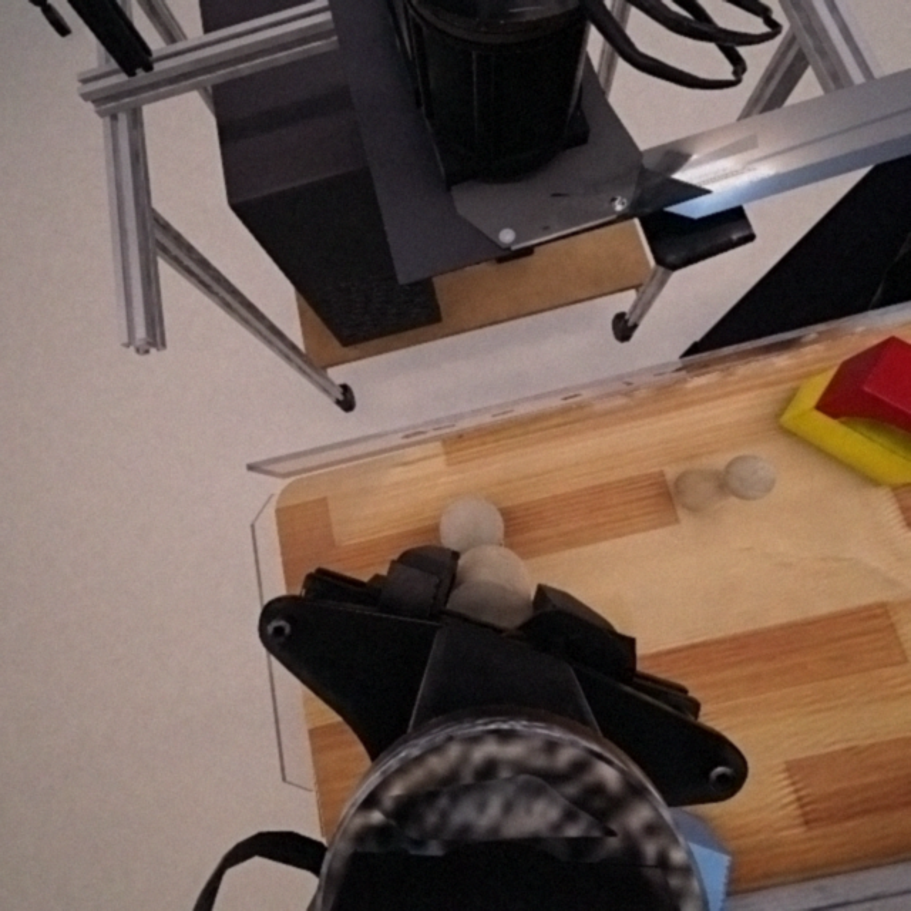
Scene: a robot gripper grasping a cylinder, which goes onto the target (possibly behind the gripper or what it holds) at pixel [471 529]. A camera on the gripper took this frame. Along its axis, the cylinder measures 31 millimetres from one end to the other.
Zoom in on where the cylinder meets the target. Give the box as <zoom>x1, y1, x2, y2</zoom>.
<zoom>310, 430, 600, 720</zoom>
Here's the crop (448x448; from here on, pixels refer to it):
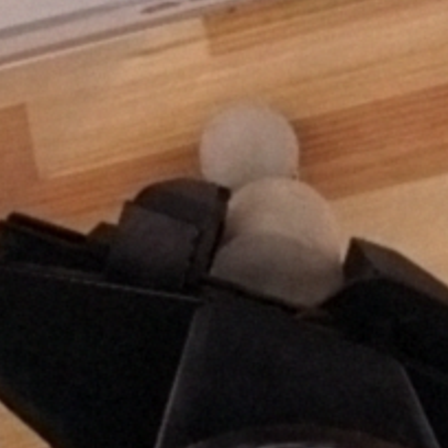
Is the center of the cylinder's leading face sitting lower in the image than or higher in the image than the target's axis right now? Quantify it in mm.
Lower, 19 mm
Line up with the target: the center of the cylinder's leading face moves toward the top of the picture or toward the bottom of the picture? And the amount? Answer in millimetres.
Up, 19 mm
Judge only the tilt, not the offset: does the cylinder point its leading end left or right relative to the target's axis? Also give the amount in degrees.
Right, 2°
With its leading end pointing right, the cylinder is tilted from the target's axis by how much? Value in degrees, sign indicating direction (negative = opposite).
2
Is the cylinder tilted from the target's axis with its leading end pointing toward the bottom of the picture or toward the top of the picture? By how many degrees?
Up, 20°
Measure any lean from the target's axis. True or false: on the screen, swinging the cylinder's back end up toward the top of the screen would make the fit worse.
False
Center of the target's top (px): [248, 152]
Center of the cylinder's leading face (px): [278, 230]
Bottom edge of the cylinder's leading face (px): [280, 284]
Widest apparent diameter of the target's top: 102 px
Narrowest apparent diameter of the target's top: 99 px
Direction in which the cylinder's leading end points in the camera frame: [0.12, -0.17, 0.98]
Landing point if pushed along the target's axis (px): [280, 223]
